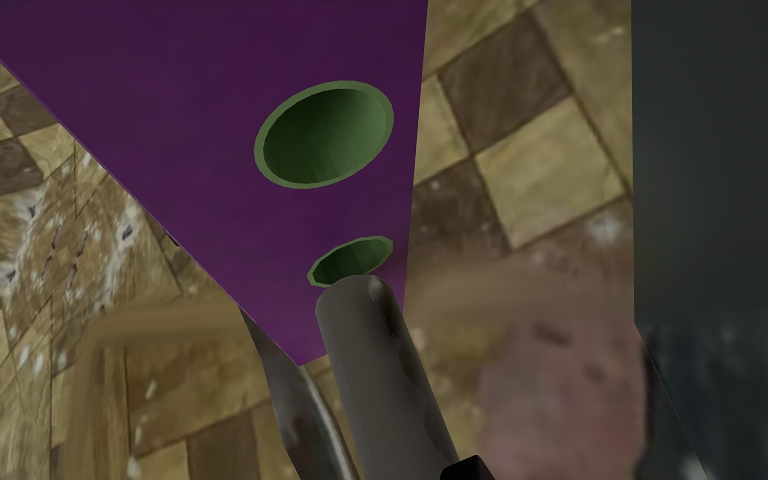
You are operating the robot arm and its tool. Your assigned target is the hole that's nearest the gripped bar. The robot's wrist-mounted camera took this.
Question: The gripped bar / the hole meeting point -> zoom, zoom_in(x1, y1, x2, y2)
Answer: zoom_in(230, 130, 580, 480)
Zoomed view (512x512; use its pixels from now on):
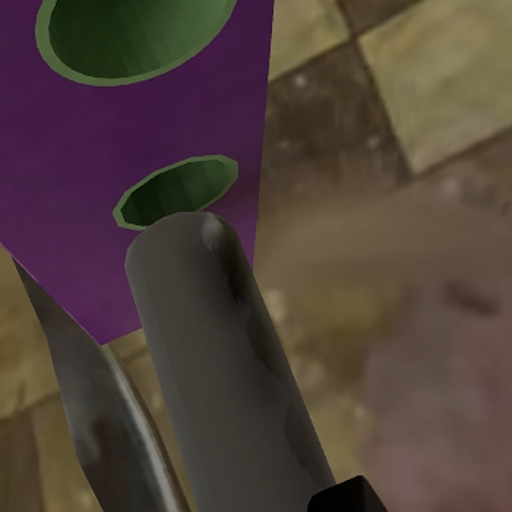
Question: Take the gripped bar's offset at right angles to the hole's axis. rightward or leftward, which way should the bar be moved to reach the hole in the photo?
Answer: rightward
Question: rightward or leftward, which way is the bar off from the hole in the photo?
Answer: leftward
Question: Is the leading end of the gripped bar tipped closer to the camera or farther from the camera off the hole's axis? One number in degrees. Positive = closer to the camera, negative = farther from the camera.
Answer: -1
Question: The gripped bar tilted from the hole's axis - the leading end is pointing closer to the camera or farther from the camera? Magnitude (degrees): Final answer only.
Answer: 1 deg farther
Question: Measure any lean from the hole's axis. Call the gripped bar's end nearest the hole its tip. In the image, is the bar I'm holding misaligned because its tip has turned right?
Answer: Yes
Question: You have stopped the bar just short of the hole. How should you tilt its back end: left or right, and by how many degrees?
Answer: Right, 4°
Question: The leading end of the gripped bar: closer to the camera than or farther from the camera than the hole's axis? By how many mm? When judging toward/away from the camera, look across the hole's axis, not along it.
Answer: 2.3 mm farther
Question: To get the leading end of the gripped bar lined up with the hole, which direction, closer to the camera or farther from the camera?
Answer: closer
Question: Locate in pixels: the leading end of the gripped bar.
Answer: [171, 221]
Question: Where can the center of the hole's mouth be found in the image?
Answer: [177, 194]
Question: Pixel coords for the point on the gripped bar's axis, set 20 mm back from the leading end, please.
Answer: [209, 332]
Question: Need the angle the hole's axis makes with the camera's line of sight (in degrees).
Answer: 66
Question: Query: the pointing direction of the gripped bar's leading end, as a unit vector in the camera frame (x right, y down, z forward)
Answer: [-0.34, -0.83, 0.43]
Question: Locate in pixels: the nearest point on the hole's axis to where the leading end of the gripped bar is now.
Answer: [184, 210]
